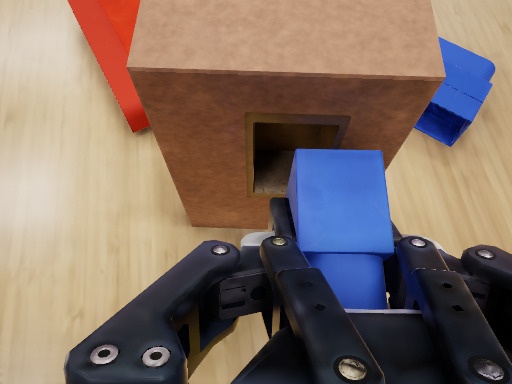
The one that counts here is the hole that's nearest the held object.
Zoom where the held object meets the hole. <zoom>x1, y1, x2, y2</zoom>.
<zoom>200, 90, 460, 350</zoom>
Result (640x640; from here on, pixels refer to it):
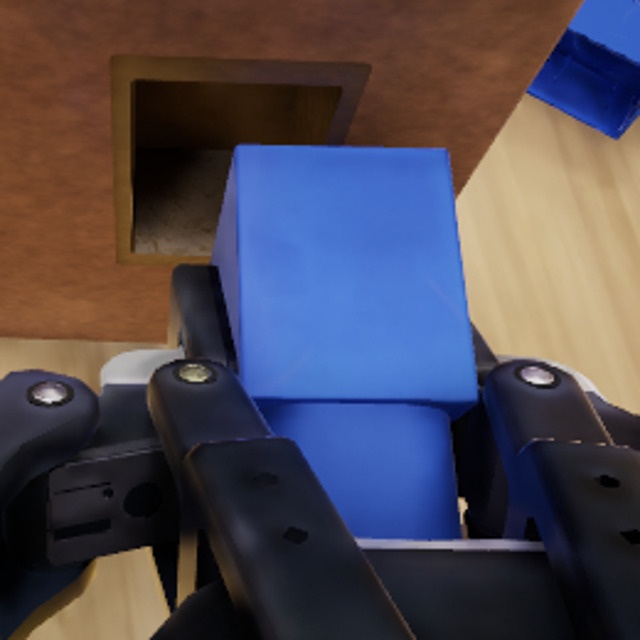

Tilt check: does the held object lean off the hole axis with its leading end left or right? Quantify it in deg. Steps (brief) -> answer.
Leading end at (305, 235)
30 mm back along its center line: (315, 404)
If it were straight, that would be at (312, 403)
The difference has a component of 3.7 px right
At about 6.28 px/mm, that's 3.7 / 6.28 = 0.6 mm
Its back end leans asin(0.6 / 30) = 1° that way, so its leading end points left
Final answer: Left, 1°

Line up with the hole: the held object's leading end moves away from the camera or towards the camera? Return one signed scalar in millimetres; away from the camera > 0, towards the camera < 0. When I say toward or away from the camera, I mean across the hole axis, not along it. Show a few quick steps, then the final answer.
Leading end at (305, 235), hole at (220, 183)
Gap along the axis ≈ 11.0 mm
Pushed straight in, it lands at (303, 179)
Its miss has a component of 1.7 px towards the camera
Scale that way ≈ 2.66 px/mm
Offset = 1.7 / 2.66 = 0.6 mm
Final answer: 0.6

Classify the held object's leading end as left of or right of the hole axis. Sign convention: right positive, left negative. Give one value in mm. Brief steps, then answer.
Leading end at (305, 235), hole at (220, 183)
Gap along the axis ≈ 11.0 mm
Pushed straight in, it lands at (303, 179)
Its miss has a component of 83.5 px right
Scale that way ≈ 5.61 px/mm
Offset = 83.5 / 5.61 = 14.9 mm
Final answer: 14.9

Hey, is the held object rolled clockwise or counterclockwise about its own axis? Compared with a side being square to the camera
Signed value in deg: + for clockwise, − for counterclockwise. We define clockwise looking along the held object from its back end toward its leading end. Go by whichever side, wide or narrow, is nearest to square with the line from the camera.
11

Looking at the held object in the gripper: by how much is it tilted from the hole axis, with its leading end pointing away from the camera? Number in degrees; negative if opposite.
-1

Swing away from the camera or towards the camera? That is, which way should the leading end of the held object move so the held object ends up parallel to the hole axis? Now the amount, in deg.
Away, 1°
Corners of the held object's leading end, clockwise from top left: (235, 143), (450, 147), (356, 301), (202, 298)
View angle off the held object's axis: 66°
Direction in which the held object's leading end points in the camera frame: [0.01, -0.92, 0.40]
